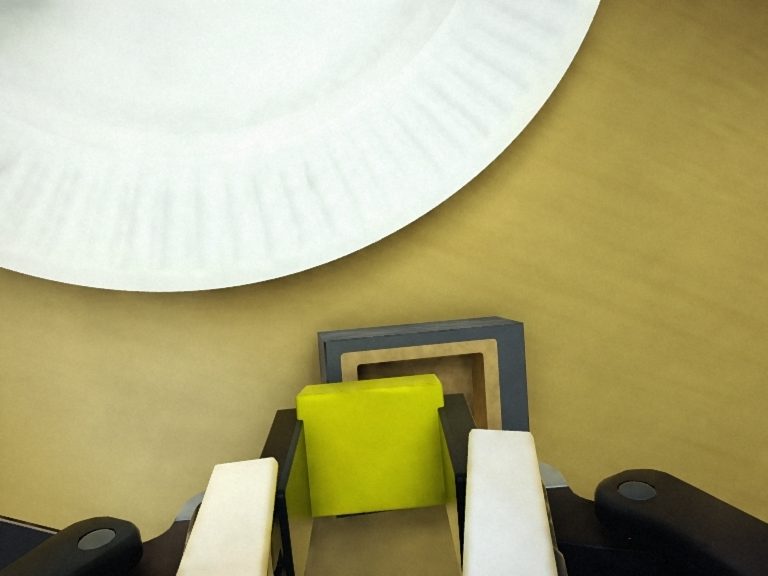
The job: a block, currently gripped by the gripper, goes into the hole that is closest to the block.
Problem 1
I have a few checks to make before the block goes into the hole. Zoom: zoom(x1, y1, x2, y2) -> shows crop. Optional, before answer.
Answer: zoom(140, 116, 600, 576)
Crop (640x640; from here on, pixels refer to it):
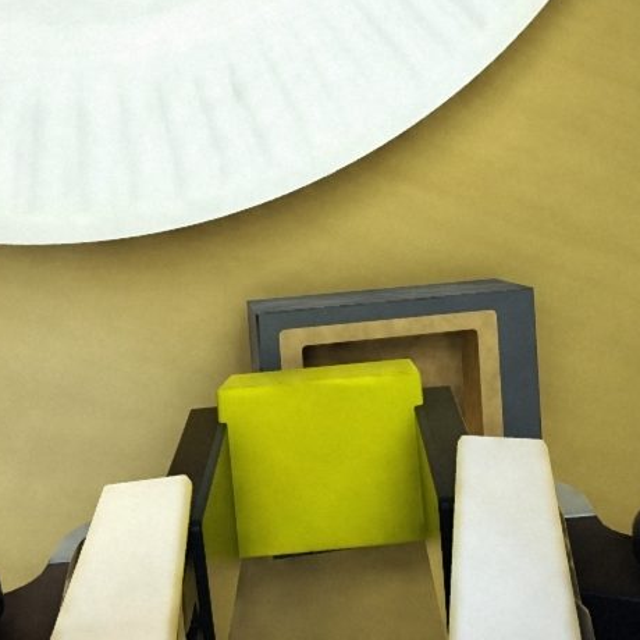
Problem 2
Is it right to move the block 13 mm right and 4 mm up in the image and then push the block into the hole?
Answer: Not yet. Swing the block's rear end 10° right and 4° down in the image, pivoting on its leading end. Then make that move, and guide it straight in.
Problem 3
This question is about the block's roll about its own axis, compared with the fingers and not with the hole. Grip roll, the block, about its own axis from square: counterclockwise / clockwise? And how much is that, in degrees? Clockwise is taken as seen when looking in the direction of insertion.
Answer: 0°
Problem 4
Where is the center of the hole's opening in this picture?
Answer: (395, 411)
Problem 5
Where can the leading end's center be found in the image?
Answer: (327, 442)
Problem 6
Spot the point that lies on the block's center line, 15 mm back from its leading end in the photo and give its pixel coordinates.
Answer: (325, 462)
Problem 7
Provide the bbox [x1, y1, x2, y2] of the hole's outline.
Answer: [301, 328, 486, 496]
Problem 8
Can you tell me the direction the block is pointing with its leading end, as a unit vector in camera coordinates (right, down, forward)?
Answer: [0.00, 0.02, 1.00]
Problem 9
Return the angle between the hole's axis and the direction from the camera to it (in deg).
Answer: 19°
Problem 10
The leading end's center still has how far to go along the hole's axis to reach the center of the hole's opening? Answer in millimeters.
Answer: 4 mm
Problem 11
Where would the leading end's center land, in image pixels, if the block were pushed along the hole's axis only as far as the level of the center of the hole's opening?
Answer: (323, 436)
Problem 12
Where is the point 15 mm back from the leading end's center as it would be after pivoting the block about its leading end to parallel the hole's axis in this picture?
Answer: (343, 467)
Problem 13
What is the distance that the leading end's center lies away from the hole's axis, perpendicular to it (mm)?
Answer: 14 mm
